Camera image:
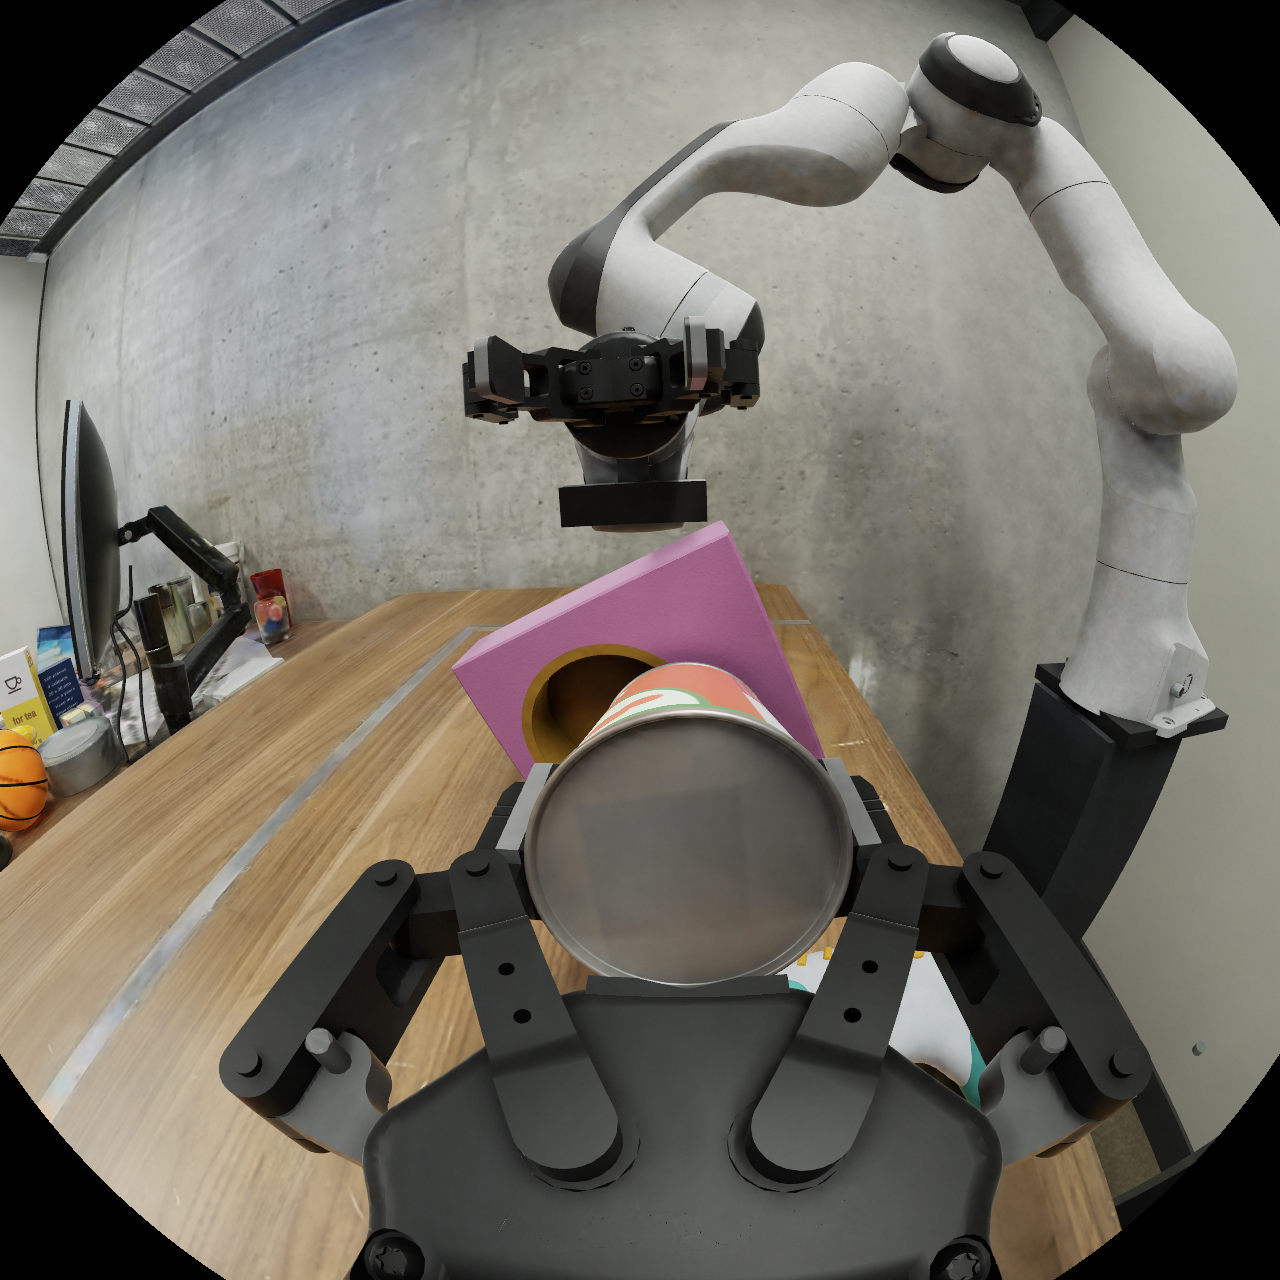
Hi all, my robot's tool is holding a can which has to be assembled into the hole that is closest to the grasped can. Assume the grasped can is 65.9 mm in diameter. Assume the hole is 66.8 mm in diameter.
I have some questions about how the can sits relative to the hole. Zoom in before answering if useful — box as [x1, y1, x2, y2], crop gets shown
[280, 490, 960, 1170]
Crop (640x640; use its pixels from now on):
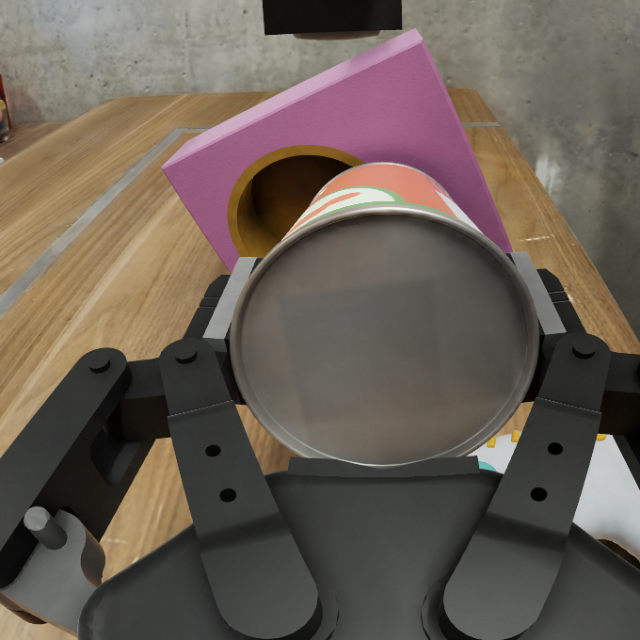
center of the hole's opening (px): [311, 226]
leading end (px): [382, 243]
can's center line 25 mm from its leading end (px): [382, 260]
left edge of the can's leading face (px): [301, 233]
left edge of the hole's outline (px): [236, 217]
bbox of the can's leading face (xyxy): [301, 161, 463, 318]
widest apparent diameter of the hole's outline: 153 px
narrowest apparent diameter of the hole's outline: 132 px
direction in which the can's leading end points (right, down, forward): [0.08, -0.04, 1.00]
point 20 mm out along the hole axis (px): [306, 251]
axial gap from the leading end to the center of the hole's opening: 14 mm
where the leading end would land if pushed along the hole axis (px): [382, 225]
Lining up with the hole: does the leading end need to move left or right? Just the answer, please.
left
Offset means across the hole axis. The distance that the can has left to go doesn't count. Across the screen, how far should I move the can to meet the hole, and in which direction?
30 mm to the left
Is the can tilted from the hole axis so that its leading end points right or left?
right
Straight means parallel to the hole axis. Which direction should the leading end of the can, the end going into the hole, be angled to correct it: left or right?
left
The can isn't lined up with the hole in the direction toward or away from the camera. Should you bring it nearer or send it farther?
Farther
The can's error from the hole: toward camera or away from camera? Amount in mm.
Toward camera, 4 mm.
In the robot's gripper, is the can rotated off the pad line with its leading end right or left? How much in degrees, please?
0.3° left
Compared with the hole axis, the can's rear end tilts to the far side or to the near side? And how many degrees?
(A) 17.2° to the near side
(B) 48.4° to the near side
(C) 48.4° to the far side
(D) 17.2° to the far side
A
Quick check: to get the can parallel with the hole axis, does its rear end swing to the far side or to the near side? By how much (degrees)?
17.2° to the far side
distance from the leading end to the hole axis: 30 mm
